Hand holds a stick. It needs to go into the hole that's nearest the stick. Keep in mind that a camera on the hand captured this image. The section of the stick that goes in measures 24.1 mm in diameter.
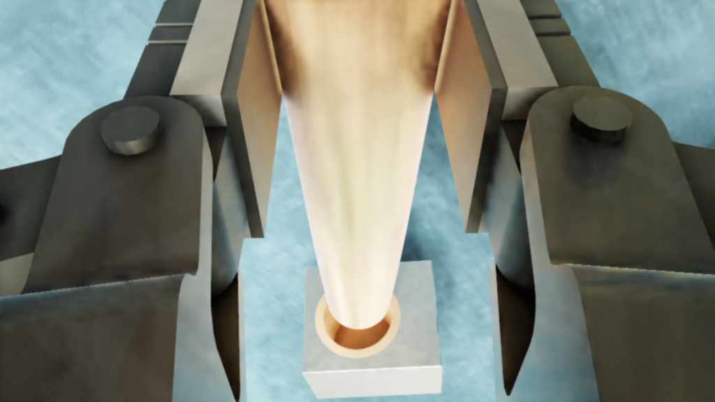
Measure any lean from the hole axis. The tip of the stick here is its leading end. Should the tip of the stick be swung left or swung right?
It should be swung right.
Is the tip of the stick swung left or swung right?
It's swung left.
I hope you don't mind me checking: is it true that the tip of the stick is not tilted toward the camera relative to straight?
Yes
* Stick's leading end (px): [358, 298]
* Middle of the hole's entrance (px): [357, 316]
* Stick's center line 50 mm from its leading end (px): [358, 252]
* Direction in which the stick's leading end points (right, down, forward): [0.00, 0.41, 0.91]
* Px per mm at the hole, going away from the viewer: 2.4
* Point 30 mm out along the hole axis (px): [348, 283]
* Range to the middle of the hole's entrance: 23.7 cm
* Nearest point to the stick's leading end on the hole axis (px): [352, 300]
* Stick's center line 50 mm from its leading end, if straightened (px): [341, 230]
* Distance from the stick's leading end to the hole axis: 0.0022 m
